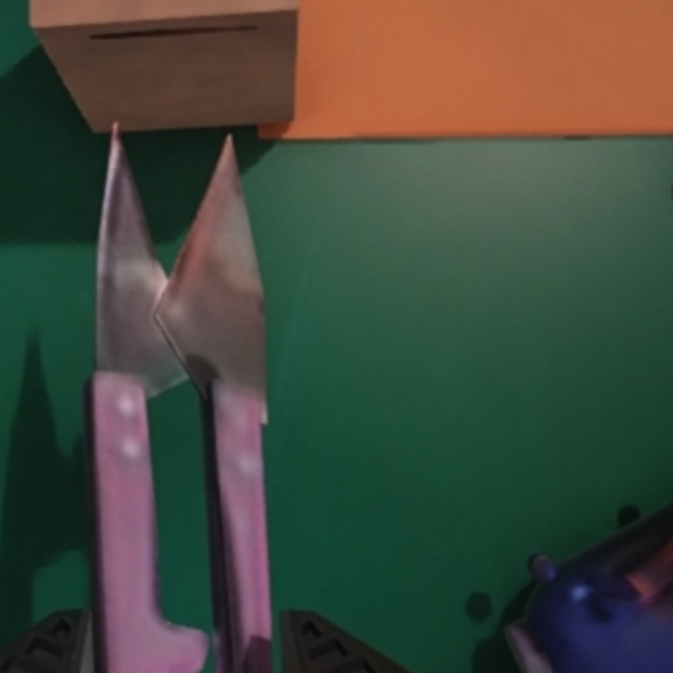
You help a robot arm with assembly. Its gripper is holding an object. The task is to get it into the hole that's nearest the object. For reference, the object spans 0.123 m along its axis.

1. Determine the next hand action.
Swing the object's back end 13° farther from the camera, pivoting on its leading end. Move the object 0.6 mm right. Then guide it straight in.
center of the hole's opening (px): (172, 32)
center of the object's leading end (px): (172, 128)
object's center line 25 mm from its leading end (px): (179, 273)
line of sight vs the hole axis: 71°
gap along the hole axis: 16.8 mm
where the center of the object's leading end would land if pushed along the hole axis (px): (168, 32)
